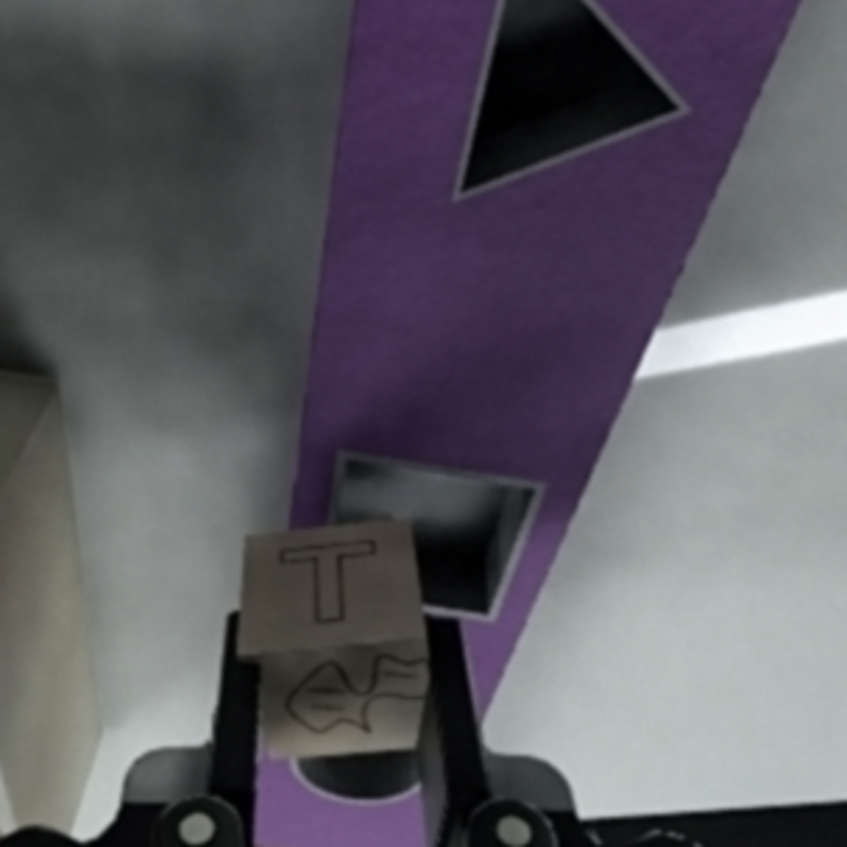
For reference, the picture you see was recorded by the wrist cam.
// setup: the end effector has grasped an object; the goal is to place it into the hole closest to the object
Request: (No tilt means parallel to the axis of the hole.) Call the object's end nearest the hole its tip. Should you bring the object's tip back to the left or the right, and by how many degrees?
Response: The right, 6°
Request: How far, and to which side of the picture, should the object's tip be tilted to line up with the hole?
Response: 6° to the right
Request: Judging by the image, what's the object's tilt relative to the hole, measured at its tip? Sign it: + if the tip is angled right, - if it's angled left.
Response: -6°
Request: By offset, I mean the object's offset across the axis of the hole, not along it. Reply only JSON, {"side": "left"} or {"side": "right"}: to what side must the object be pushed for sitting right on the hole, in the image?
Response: {"side": "right"}
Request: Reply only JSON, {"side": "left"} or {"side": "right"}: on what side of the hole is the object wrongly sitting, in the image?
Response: {"side": "left"}
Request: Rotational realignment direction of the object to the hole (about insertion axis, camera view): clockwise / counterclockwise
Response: clockwise
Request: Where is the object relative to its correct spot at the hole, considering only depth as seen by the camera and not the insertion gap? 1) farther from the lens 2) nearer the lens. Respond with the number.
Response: 1
